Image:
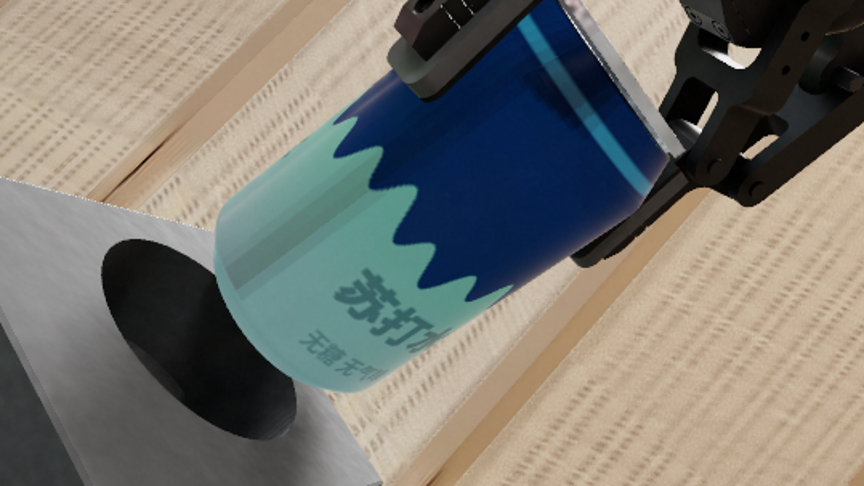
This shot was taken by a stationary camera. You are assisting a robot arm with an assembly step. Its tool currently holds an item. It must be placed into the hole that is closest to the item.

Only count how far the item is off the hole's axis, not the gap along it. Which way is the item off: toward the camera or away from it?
Away from the camera, 11.6 mm.
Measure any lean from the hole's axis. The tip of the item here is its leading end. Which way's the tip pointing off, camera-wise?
Away from the camera.
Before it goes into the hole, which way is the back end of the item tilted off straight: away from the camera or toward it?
The back end is tilted 8° toward the camera.
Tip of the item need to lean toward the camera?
Yes
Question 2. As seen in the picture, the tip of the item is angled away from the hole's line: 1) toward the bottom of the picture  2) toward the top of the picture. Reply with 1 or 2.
2
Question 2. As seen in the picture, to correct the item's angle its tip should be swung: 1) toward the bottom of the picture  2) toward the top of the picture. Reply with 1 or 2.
1
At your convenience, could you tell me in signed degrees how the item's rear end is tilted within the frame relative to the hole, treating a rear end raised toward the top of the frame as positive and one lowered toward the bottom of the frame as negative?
-4°
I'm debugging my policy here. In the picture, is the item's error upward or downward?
Downward
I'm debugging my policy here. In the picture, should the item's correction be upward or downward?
Upward
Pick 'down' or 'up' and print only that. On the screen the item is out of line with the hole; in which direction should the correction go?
up
